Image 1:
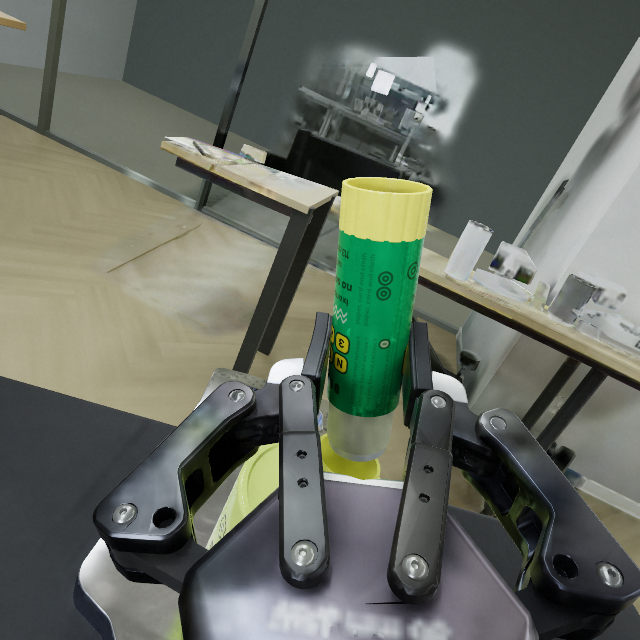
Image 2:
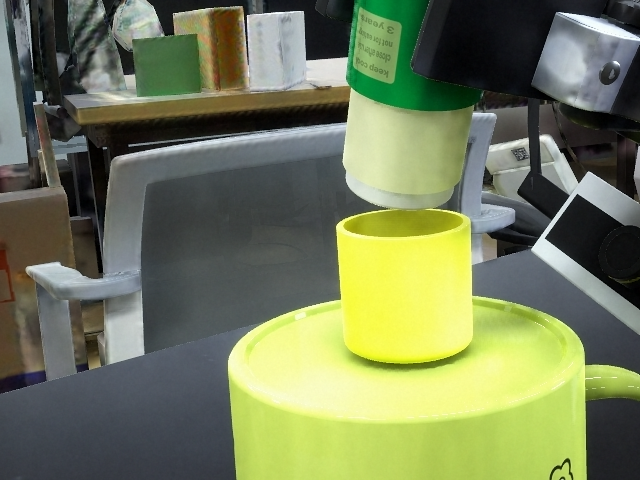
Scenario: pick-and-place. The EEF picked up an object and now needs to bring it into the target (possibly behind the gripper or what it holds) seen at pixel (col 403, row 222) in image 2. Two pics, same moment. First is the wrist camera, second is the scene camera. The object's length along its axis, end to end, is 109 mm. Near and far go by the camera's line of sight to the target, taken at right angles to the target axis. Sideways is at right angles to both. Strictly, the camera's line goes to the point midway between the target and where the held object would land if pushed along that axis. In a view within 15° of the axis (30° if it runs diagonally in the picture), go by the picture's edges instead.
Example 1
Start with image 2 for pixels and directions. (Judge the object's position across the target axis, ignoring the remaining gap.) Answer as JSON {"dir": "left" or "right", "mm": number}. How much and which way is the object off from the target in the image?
{"dir": "left", "mm": 0.6}
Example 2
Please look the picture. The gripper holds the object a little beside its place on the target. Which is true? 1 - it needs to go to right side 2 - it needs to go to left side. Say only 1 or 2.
1
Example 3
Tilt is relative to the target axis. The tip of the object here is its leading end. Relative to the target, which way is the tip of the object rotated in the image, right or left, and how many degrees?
Left, 10 degrees
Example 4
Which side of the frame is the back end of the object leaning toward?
Right
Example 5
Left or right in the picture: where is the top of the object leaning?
Right
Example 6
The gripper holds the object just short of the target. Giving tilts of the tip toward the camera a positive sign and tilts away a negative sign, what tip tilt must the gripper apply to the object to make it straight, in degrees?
+16°
